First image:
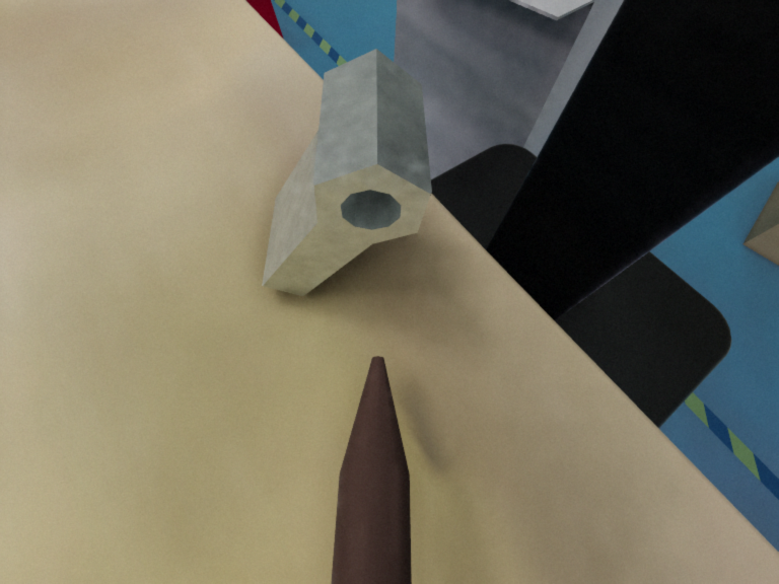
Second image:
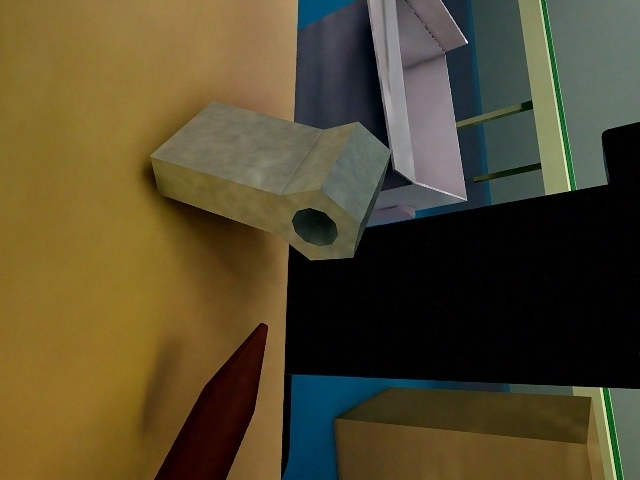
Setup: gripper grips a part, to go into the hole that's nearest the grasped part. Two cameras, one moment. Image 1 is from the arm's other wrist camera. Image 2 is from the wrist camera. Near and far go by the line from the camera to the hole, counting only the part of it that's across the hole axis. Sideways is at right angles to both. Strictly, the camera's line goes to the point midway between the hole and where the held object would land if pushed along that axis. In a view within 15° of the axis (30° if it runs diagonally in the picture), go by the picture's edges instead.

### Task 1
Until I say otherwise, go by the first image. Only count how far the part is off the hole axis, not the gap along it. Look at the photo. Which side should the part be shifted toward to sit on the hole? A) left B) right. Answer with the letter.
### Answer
A

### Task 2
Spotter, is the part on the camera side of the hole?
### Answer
No

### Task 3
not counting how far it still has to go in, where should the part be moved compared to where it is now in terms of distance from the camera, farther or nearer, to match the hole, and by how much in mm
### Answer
nearer, 1.1 mm

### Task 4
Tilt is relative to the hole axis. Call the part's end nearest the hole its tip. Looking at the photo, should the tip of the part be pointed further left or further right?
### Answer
It should be pointed further left.

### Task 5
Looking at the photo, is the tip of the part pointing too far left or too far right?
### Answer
It's pointing too far right.

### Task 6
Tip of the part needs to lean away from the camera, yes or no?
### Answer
No
